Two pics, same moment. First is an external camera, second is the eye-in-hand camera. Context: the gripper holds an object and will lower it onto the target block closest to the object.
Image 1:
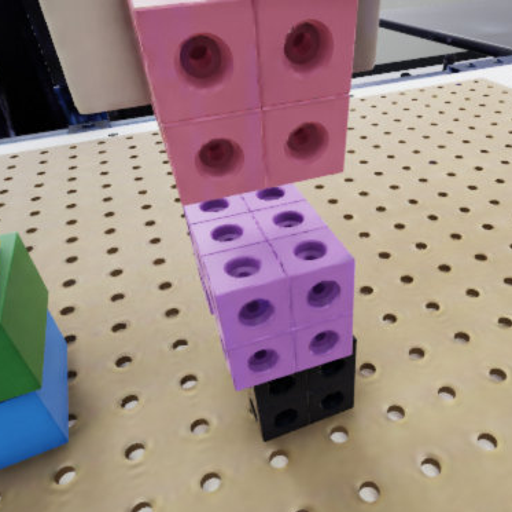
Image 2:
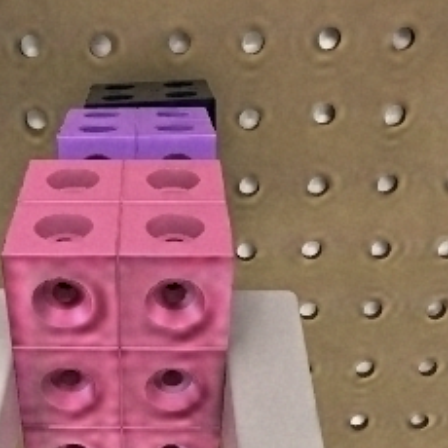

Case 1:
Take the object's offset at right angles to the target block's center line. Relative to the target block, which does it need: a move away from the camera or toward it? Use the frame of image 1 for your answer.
toward
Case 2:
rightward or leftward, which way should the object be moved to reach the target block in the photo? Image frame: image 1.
rightward
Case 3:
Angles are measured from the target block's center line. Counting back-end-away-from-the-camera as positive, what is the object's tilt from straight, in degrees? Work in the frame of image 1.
-10 degrees
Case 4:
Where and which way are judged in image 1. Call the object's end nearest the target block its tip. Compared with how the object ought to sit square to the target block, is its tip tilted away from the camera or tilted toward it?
Away from the camera
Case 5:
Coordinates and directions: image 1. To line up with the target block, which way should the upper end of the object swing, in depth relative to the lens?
Away from the lens
